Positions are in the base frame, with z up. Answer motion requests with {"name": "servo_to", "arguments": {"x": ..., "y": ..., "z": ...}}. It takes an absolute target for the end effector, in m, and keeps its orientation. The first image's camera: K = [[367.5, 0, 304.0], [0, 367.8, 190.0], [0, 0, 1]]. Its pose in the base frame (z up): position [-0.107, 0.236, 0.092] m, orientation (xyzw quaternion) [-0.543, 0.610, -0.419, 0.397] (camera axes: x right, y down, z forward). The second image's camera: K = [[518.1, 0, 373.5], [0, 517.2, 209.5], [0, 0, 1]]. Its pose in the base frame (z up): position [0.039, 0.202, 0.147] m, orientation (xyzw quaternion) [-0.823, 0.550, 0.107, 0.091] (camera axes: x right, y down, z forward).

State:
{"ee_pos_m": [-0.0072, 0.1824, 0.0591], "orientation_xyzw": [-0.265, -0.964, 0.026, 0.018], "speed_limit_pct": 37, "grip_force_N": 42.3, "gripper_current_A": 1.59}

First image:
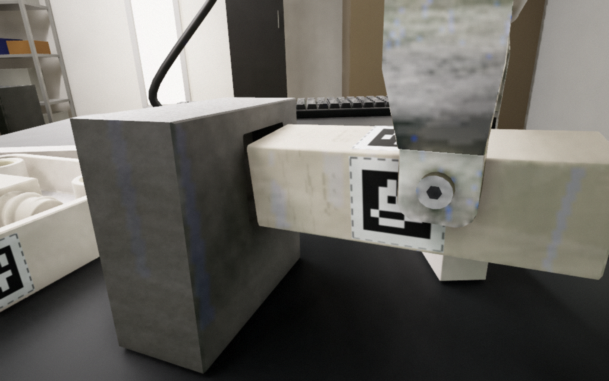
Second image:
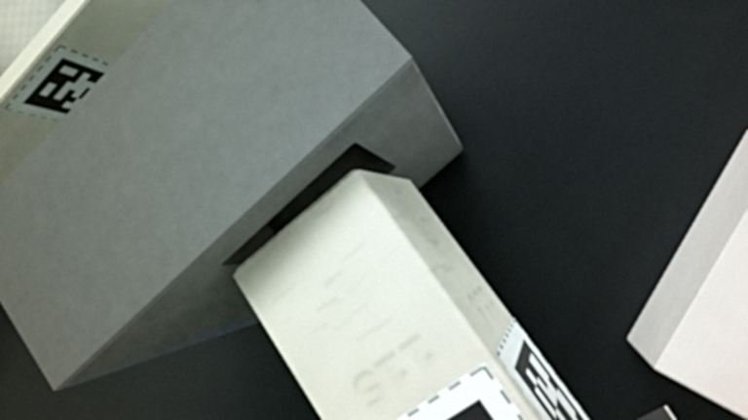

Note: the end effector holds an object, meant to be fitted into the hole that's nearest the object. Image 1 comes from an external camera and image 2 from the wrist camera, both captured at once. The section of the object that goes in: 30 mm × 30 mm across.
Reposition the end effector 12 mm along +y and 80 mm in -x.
{"name": "servo_to", "arguments": {"x": -0.0872, "y": 0.1944, "z": 0.0591}}
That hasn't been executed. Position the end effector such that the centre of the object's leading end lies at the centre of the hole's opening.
{"name": "servo_to", "arguments": {"x": -0.0058, "y": 0.1845, "z": 0.0602}}
